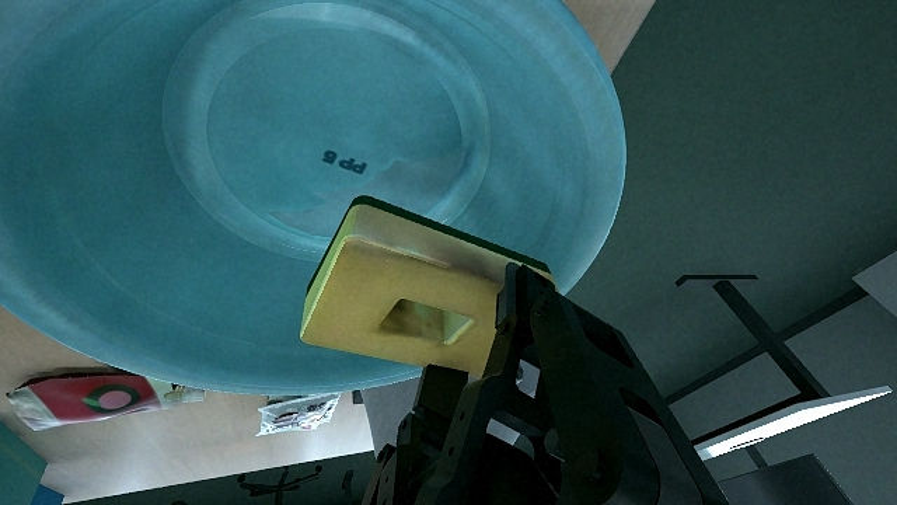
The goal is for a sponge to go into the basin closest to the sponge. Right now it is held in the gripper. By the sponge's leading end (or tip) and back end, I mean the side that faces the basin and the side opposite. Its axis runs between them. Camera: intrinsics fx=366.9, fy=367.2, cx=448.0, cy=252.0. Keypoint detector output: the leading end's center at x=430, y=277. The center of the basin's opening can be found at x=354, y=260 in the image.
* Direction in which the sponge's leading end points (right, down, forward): [-0.10, -0.69, 0.71]
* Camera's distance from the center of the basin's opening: 17.2 cm
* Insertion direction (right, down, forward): [-0.22, -0.74, 0.63]
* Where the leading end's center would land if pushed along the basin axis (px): x=426, y=264
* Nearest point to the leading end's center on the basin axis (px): x=355, y=274
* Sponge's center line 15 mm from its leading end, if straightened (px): x=436, y=303

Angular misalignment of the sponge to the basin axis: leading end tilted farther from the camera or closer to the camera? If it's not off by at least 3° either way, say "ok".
Farther

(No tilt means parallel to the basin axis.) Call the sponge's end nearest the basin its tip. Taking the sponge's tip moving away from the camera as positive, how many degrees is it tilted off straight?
5°

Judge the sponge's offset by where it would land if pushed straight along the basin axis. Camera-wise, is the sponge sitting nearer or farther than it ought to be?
farther

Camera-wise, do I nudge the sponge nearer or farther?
nearer

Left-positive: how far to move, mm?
32.9 mm

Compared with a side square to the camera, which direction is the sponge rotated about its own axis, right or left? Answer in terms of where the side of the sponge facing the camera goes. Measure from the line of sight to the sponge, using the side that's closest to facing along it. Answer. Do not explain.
Right
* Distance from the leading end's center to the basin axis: 34.8 mm
